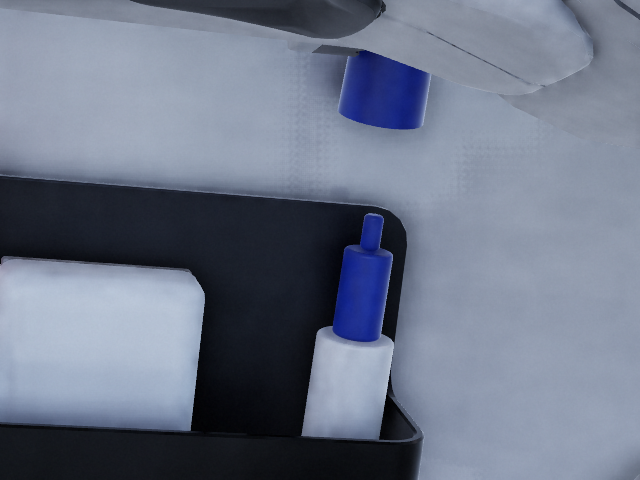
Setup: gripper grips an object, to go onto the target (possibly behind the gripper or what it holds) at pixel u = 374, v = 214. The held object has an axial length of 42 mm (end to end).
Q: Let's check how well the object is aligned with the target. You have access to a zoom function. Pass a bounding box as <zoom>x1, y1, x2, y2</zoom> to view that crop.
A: <zoom>250, 30, 490, 270</zoom>
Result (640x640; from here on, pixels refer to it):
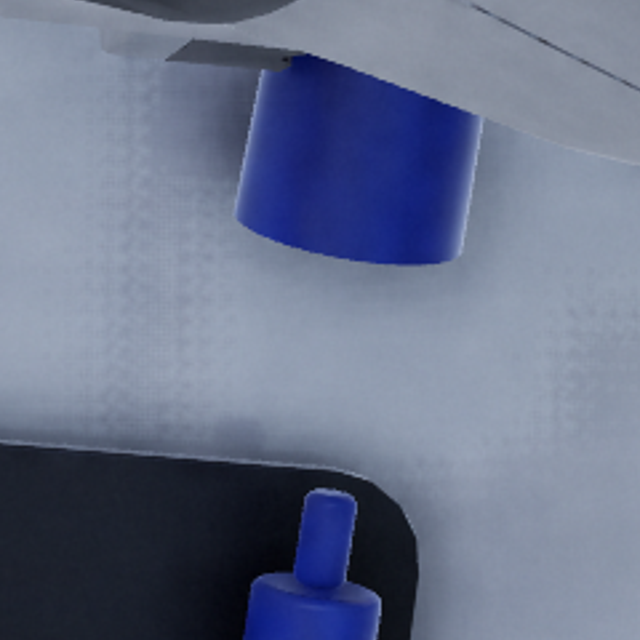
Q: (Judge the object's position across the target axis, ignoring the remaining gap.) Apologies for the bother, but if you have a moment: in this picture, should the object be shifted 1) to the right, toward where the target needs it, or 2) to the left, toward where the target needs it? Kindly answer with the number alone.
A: 1
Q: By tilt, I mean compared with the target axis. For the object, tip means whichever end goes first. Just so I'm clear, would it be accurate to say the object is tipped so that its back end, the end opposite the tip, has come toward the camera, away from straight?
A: Yes
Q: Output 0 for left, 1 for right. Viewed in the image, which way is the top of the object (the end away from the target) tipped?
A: 1
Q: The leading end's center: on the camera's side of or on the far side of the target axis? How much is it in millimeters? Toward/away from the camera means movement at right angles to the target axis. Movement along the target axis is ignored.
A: 0.4 mm to the camera's side
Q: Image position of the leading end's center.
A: [347, 230]
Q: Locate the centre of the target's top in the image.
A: [332, 492]
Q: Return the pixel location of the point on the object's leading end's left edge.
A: [233, 210]
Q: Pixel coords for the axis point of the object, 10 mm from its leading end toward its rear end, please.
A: [368, 112]
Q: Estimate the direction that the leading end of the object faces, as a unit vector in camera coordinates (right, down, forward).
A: [-0.16, 0.93, 0.32]
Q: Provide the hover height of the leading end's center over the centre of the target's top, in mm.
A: 21.8
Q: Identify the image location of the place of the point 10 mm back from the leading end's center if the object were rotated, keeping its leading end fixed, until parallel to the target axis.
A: [363, 109]
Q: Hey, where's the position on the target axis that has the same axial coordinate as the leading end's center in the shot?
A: [367, 232]
